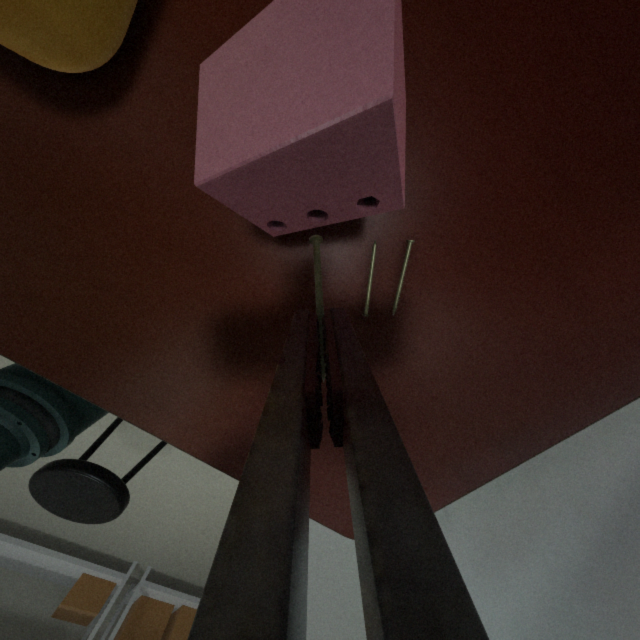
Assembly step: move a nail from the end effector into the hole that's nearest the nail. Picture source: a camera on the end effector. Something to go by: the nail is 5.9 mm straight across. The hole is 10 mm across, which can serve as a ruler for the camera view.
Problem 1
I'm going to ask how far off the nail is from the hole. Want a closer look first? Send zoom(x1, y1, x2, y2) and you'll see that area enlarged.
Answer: zoom(210, 140, 370, 300)
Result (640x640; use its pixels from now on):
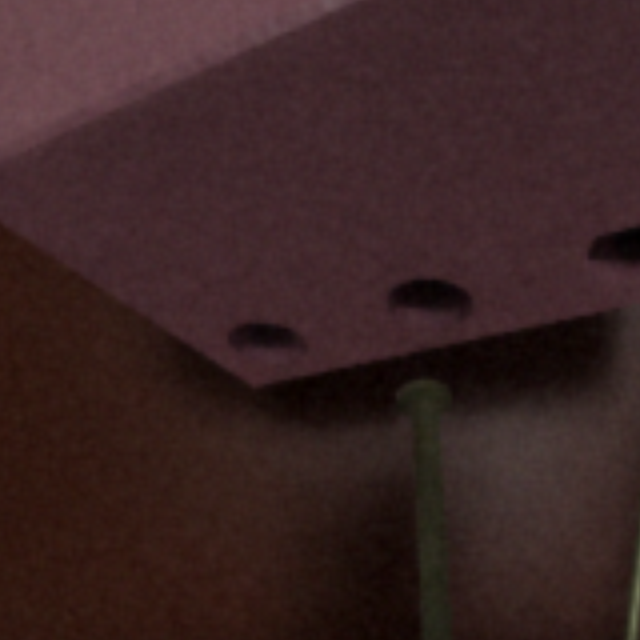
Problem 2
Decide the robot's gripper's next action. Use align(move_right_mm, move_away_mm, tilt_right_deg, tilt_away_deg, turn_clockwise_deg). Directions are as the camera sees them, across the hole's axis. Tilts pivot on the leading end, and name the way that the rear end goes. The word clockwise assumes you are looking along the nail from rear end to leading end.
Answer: align(0.3, 4.0, -4, 10, 0)
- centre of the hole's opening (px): (429, 305)
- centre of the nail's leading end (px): (424, 395)
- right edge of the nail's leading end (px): (452, 395)
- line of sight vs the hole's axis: 61°
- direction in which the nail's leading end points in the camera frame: [-0.05, -0.98, 0.20]
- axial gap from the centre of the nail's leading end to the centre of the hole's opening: 12 mm
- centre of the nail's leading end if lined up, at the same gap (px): (426, 411)
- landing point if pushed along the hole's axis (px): (427, 284)
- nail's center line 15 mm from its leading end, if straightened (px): (420, 532)
